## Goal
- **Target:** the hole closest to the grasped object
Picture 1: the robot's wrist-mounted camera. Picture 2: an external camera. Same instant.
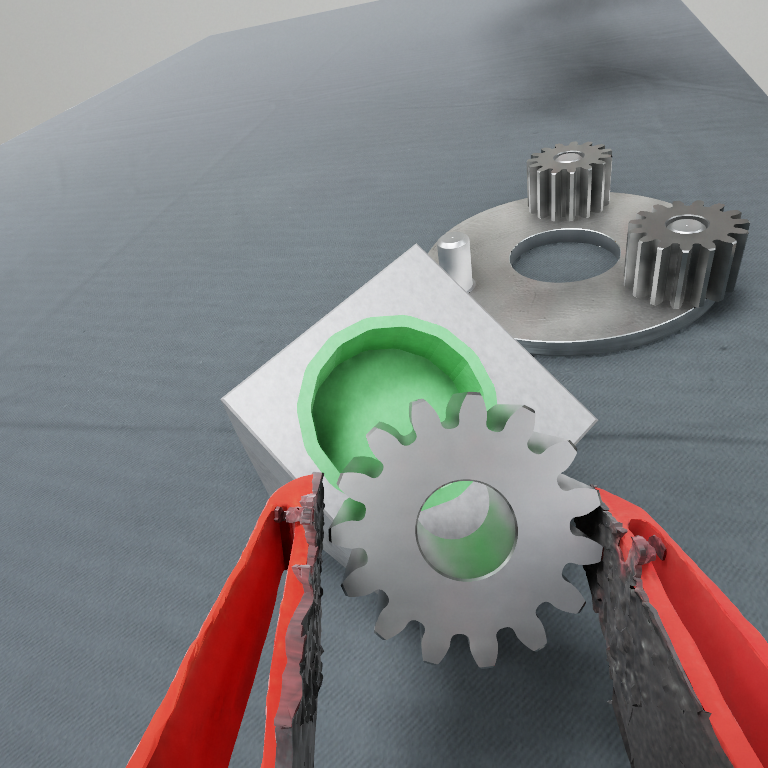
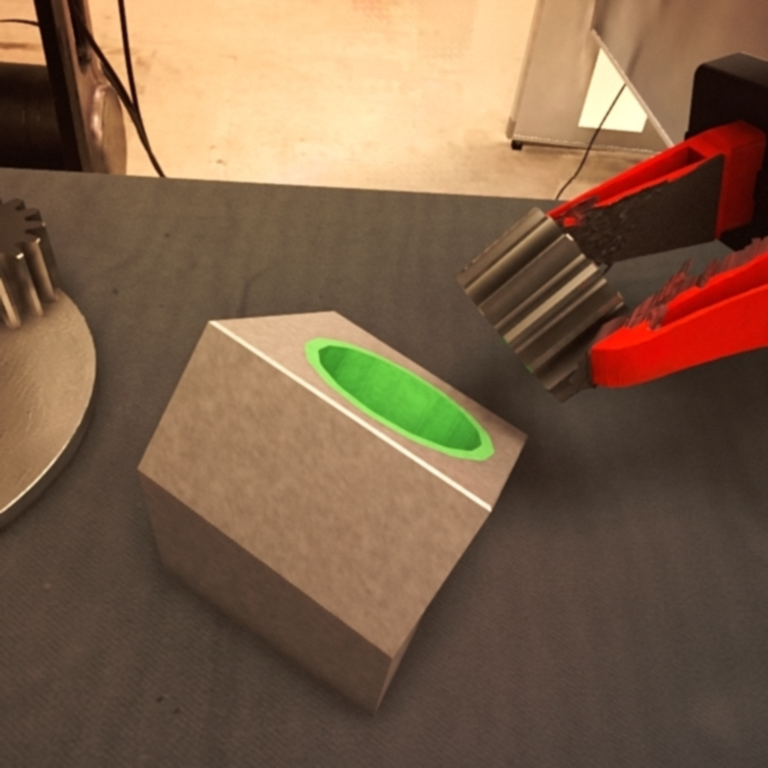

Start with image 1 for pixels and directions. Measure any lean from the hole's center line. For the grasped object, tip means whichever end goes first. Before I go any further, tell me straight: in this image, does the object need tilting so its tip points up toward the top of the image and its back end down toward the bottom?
No

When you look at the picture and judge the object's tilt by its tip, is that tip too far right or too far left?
The tip is too far right.

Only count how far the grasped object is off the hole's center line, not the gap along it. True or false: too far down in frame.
True

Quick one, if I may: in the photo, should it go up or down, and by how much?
Up, 25 mm

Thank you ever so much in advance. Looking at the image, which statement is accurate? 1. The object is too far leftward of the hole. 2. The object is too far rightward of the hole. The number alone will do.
2
